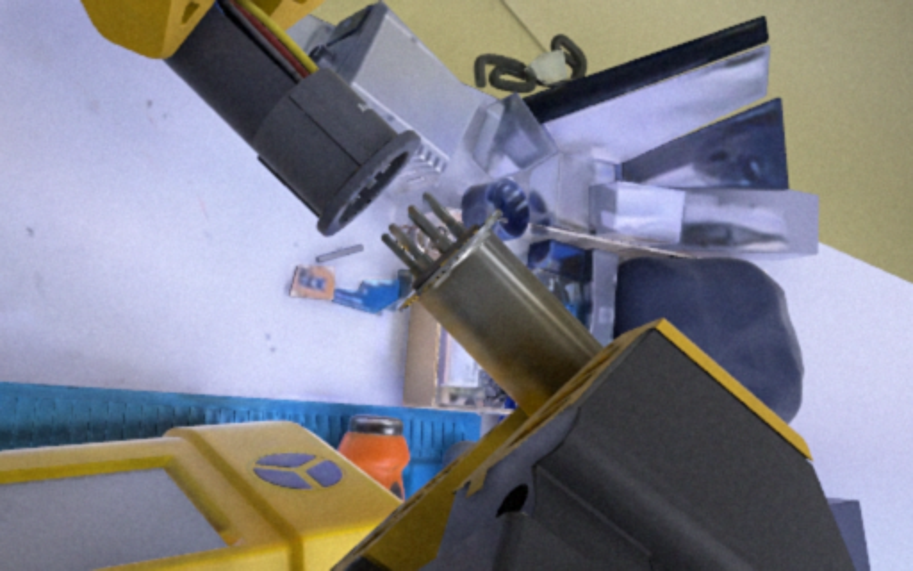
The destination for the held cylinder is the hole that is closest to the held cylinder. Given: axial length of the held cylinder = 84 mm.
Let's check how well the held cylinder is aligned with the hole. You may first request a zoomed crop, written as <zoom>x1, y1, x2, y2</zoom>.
<zoom>260, 100, 600, 440</zoom>
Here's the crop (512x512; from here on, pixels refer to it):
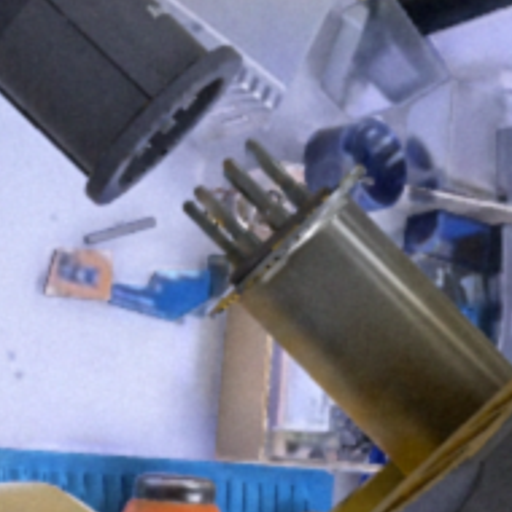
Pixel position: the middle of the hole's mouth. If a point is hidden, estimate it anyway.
(171, 132)
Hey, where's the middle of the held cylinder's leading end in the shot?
(217, 170)
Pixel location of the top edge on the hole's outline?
(222, 79)
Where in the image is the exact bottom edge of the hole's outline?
(119, 185)
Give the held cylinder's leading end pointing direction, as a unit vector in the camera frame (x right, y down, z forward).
[-0.70, -0.72, -0.04]
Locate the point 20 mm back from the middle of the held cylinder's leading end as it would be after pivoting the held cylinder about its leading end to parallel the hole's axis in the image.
(324, 274)
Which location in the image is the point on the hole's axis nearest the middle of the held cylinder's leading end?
(219, 179)
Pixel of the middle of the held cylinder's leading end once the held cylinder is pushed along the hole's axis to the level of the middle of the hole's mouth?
(165, 120)
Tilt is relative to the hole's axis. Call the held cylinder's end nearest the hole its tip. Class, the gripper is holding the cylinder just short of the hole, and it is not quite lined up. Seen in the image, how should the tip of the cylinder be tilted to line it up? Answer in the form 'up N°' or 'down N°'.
down 1.6°
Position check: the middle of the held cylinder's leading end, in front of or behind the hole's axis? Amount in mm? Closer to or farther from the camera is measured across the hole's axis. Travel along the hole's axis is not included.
Can't tell exactly from this view: somewhere between 14.0 mm in front and 2.0 mm in front. A closer look or another angle would help.
